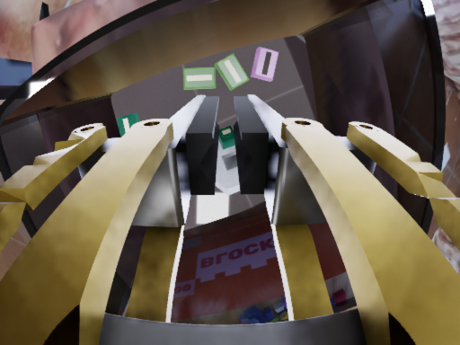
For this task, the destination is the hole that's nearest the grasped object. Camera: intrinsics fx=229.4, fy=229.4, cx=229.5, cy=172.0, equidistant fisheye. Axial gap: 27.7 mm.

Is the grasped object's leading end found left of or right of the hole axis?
Left
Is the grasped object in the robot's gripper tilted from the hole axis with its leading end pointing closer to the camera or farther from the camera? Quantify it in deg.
Closer, 1°
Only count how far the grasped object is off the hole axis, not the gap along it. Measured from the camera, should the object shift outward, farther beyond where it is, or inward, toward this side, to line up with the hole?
Inward
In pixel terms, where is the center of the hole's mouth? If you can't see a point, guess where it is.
[231, 160]
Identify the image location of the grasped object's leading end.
[226, 141]
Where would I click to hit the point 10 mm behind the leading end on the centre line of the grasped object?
[226, 133]
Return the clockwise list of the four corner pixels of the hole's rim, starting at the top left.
[221, 156], [236, 150], [242, 164], [227, 170]
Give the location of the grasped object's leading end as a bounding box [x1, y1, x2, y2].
[217, 133, 235, 149]
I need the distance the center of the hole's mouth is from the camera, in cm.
15.5 cm
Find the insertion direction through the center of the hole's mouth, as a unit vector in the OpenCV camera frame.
[0.02, 0.29, 0.96]
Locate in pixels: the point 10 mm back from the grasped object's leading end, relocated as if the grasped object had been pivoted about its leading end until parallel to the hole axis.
[226, 133]
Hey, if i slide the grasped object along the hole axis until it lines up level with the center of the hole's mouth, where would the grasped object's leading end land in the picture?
[228, 158]
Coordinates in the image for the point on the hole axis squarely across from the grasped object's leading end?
[231, 143]
